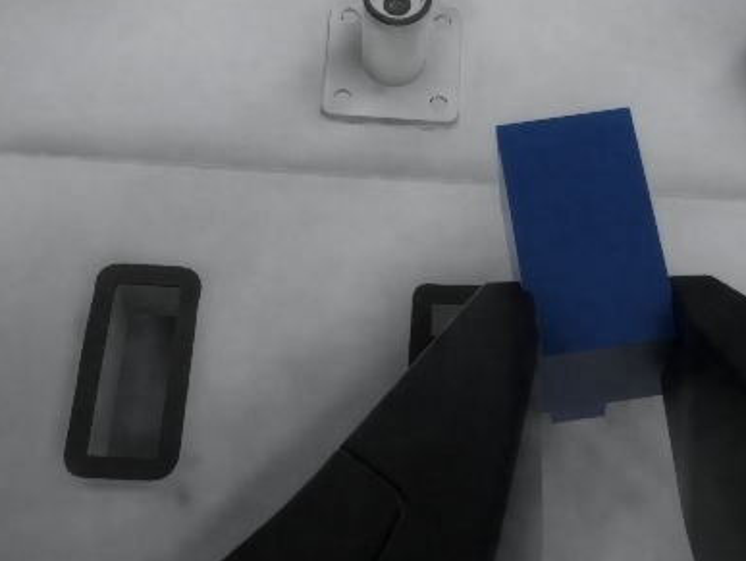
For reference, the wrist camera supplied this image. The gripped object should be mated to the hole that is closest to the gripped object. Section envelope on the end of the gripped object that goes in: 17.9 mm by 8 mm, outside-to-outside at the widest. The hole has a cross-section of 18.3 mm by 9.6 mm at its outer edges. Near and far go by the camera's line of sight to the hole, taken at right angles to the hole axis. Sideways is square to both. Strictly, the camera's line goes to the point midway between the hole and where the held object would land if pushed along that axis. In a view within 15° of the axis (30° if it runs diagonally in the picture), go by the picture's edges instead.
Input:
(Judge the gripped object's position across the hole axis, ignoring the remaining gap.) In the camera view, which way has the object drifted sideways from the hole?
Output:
To the right
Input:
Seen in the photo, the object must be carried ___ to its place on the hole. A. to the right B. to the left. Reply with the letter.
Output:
B
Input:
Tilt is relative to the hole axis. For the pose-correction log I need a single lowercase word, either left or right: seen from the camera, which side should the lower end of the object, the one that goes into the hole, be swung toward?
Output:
left
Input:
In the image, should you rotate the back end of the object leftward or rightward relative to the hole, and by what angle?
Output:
Rightward, 7°
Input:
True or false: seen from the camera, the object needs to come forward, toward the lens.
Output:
True
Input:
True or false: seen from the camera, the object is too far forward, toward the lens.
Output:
False
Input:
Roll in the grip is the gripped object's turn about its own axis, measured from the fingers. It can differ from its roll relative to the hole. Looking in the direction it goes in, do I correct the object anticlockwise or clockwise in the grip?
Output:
clockwise
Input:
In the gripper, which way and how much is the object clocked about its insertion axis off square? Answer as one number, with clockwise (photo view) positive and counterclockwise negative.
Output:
-6°
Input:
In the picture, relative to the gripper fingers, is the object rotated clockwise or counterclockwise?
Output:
It's rotated counterclockwise.
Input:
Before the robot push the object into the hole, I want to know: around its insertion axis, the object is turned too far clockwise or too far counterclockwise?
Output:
Too far counterclockwise
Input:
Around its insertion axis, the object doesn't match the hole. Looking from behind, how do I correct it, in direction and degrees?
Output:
Clockwise by 8°
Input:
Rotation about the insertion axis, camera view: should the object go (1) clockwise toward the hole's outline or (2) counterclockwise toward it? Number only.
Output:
1
